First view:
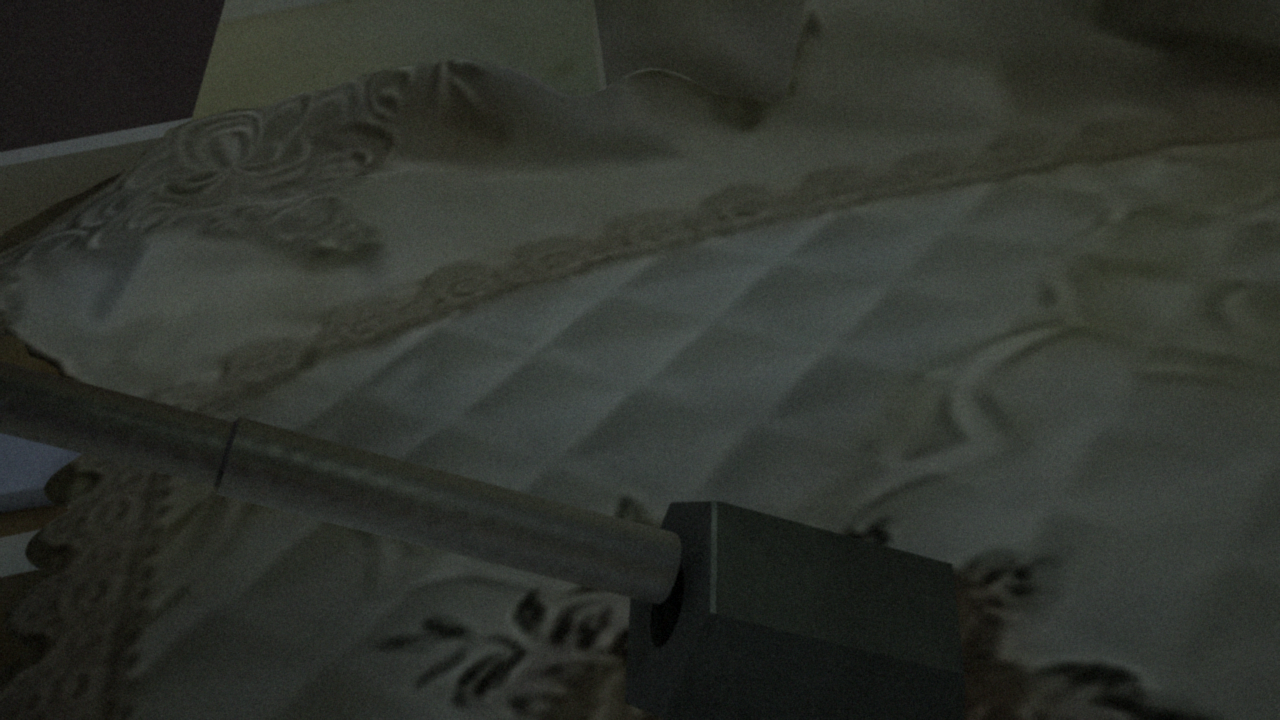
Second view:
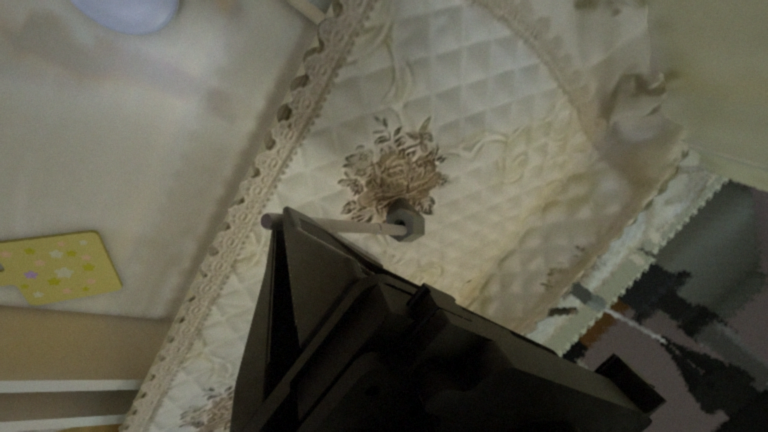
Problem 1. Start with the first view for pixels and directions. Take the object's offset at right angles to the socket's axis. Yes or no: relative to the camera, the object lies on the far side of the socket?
No
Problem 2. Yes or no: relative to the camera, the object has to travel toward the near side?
No
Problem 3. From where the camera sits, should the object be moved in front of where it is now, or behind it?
behind
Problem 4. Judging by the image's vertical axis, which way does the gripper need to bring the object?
Down
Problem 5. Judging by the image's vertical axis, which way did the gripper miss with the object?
Up
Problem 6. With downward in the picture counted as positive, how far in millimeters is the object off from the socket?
-3.9 mm
